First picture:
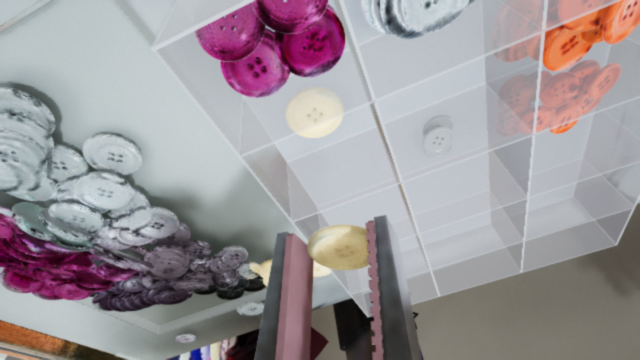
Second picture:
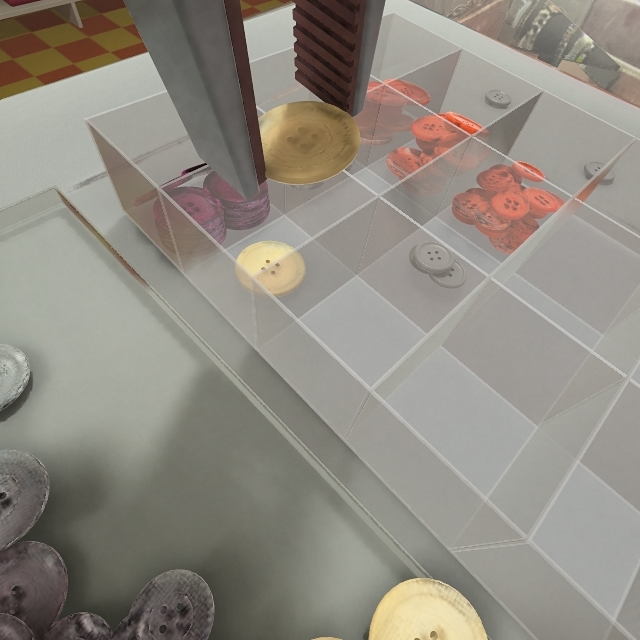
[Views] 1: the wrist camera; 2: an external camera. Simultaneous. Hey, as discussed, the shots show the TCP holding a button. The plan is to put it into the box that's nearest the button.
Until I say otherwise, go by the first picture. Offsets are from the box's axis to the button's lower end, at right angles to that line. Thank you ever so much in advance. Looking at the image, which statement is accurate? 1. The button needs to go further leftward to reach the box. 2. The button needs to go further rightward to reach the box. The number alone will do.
1
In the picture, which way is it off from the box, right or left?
right
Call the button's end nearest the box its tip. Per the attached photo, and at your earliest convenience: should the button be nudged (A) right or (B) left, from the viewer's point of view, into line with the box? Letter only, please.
B
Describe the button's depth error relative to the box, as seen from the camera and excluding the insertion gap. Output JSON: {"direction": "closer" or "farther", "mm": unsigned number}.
{"direction": "farther", "mm": 16.5}
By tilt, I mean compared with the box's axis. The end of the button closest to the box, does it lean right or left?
It leans right.
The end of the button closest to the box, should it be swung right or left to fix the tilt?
It should be swung left.
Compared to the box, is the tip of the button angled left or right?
Right.
